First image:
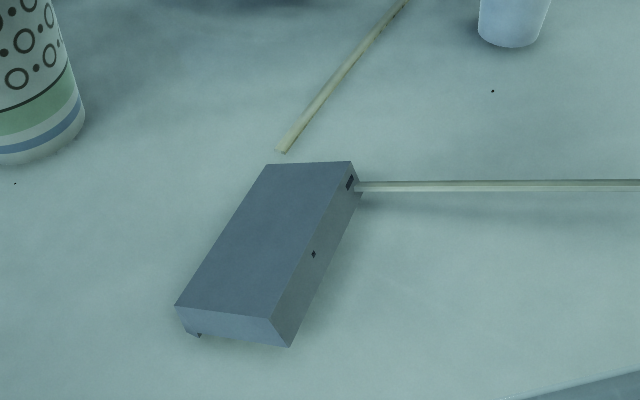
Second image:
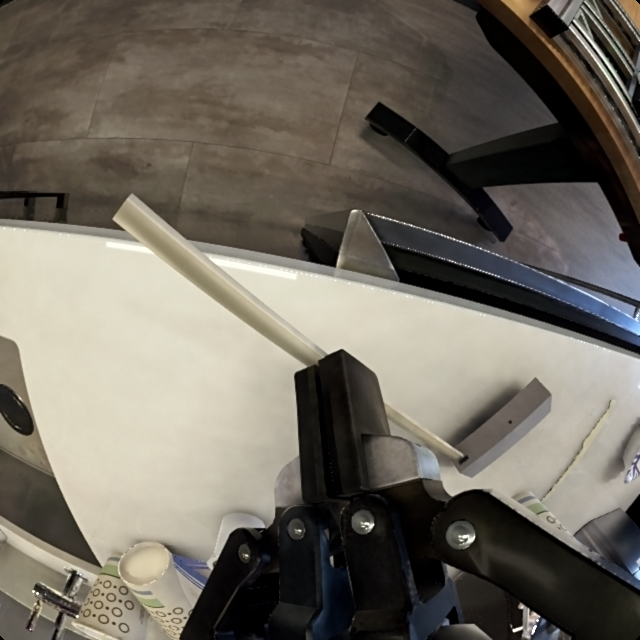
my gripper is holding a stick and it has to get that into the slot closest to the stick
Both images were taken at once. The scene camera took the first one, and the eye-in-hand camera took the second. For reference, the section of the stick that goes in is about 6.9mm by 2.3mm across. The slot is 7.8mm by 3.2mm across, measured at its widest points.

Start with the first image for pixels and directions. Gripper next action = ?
Turn the stick 21 degrees counterclockwise, as seen from its back end. Shift the stick 1.8 mm toward the top of the picture and 3.4 mm to the near side. Then guide it straight in.
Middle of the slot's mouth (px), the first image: [349, 182]
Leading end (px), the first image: [357, 186]
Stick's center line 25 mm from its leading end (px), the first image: [412, 186]
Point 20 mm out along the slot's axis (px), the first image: [393, 181]
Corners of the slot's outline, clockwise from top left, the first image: [351, 173], [354, 178], [347, 191], [345, 185]
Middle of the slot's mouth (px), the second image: [463, 460]
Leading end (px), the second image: [458, 456]
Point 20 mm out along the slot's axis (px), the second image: [456, 455]
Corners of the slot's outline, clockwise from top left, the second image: [457, 461], [466, 454], [469, 458], [460, 465]
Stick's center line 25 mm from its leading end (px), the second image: [449, 450]
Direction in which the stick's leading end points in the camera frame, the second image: [0.60, 0.52, 0.61]
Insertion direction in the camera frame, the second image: [0.61, 0.51, 0.61]
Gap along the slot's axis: 1.8 mm
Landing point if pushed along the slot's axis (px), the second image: [459, 457]
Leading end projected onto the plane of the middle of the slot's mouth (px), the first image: [353, 186]
